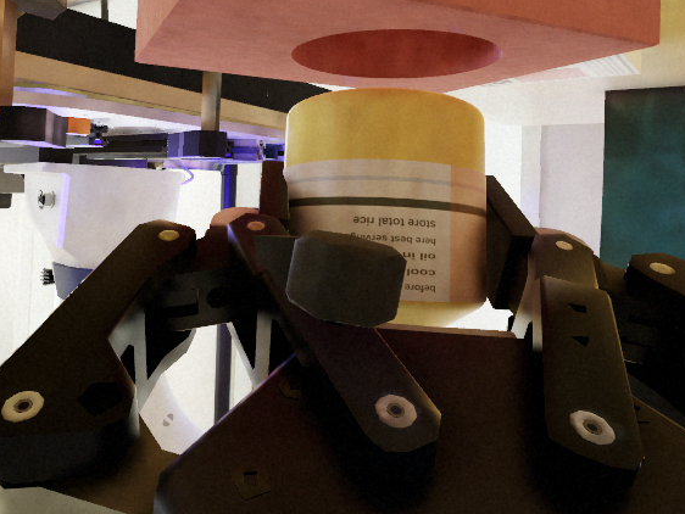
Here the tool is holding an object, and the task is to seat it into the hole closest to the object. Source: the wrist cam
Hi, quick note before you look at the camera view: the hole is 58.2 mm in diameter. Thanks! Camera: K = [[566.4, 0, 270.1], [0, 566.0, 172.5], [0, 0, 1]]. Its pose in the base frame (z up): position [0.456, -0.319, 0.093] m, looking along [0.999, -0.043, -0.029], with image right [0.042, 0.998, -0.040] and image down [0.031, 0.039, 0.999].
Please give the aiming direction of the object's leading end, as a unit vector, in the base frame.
[0.13, 0.01, -0.99]
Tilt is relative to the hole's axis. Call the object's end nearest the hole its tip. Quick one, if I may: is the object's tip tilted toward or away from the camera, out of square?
Away
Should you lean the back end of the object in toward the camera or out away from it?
away
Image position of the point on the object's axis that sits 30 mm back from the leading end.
x=379, y=216
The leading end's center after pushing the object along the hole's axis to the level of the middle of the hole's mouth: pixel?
x=384, y=59
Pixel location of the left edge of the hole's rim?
x=292, y=58
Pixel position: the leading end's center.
x=382, y=112
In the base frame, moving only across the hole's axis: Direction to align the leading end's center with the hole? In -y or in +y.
+y
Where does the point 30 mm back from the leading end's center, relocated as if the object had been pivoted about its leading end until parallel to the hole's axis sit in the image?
x=379, y=216
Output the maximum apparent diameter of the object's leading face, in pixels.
188 px
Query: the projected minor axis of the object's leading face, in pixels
50 px
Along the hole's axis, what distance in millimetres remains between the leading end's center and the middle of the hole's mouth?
15.3 mm
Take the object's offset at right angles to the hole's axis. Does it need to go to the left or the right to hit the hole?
right
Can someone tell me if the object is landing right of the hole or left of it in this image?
It's landing left of it.
